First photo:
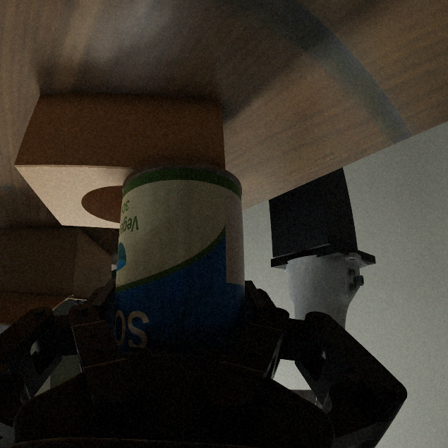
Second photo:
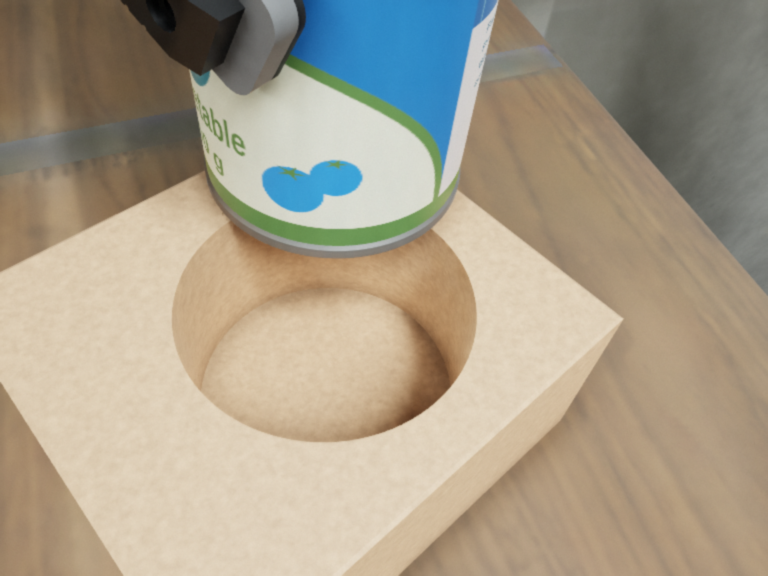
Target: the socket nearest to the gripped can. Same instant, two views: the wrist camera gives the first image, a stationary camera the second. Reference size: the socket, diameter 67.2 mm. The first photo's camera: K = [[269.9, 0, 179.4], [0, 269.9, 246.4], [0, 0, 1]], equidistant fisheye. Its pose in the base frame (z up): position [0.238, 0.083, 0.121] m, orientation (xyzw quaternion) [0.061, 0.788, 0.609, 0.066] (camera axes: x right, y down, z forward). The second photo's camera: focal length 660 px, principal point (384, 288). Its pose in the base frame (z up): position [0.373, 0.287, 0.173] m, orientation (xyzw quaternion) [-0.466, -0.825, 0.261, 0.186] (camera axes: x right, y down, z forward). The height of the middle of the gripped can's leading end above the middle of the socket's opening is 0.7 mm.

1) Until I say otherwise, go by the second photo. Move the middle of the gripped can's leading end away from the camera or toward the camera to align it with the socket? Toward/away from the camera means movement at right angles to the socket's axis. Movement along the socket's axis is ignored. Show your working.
The second photo: leading end at (334, 162), socket at (327, 301)
The first photo: leading end at (182, 191), socket at (131, 208)
Let g be the gap along the axis, d the offset away from the second photo's camera, and s the offset to the right in the second photo
s ≈ 1.7 mm
In the second photo it looks 36.5 mm out along the axis: 0.59 g + 0.81 d - 0.01 s = 36.5
In the first photo it looks -12.5 mm out along the axis: 0.93 g - 0.3 d + 0.22 s = -12.5
Solving: g = 0.6 mm, d = 44.7 mm
=> toward
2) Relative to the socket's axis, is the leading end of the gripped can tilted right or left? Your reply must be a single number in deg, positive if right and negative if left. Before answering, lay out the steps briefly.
Leading end at (334, 162)
30 mm back along its center line: (337, 62)
If it were straight, that would be at (334, 62)
The difference has a component of 2.2 px right
At about 4.42 px/mm, that's 2.2 / 4.42 = 0.5 mm
Its back end leans asin(0.5 / 30) = 1° that way, so its leading end points left
=> -1
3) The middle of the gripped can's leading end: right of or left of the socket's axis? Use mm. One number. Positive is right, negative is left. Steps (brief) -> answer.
Leading end at (334, 162), socket at (327, 301)
Gap along the axis ≈ 0.7 mm
Pushed straight in, it lands at (334, 164)
Its miss has a component of 7.0 px right
Scale that way ≈ 4.11 px/mm
Offset = 7.0 / 4.11 = 1.7 mm
=> 1.7
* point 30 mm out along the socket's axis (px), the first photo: (127, 252)
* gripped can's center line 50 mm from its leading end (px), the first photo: (180, 281)
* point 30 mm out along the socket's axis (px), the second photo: (326, 207)
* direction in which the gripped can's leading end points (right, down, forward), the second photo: [-0.08, 0.60, 0.80]
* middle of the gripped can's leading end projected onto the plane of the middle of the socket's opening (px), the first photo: (182, 190)
